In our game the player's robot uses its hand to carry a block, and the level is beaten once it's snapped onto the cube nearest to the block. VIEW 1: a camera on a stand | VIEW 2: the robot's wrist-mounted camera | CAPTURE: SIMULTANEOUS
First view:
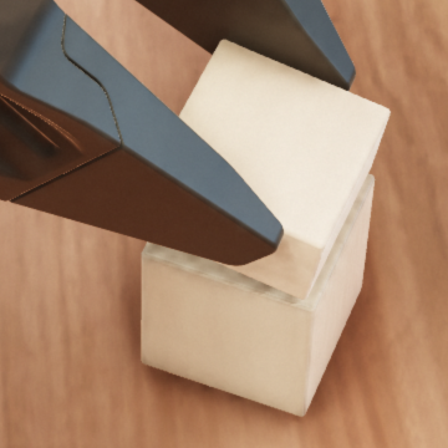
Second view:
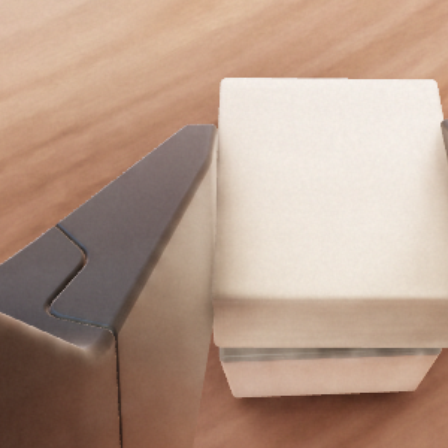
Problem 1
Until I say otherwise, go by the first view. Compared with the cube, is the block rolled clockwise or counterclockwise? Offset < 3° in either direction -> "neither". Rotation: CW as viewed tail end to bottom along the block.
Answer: neither
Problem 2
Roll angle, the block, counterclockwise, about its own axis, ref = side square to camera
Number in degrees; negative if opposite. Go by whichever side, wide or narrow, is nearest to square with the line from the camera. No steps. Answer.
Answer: -9
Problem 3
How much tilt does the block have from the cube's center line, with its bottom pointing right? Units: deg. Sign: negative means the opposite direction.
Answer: -8
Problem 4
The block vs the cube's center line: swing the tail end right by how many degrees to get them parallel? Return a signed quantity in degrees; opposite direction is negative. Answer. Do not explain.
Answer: -8
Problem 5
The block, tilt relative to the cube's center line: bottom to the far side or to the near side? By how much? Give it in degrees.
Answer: 4° to the far side
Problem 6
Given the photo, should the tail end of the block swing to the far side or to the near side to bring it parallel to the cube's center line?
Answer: far side
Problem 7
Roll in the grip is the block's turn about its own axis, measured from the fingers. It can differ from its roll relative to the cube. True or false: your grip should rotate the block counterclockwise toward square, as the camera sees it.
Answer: True
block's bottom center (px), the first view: (255, 196)
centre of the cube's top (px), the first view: (258, 212)
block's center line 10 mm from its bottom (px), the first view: (265, 159)
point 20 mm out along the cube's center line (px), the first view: (261, 129)
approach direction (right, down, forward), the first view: [0.01, 0.63, 0.78]
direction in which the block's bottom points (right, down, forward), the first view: [-0.12, 0.57, 0.81]
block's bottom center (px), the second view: (327, 234)
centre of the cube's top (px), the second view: (323, 239)
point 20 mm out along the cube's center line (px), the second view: (331, 188)
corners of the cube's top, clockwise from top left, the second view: (221, 138), (414, 134), (444, 358), (217, 362)
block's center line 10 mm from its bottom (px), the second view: (332, 197)
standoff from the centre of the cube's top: 4.1 mm
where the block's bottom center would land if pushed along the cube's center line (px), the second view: (326, 243)
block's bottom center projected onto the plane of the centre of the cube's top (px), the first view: (254, 212)
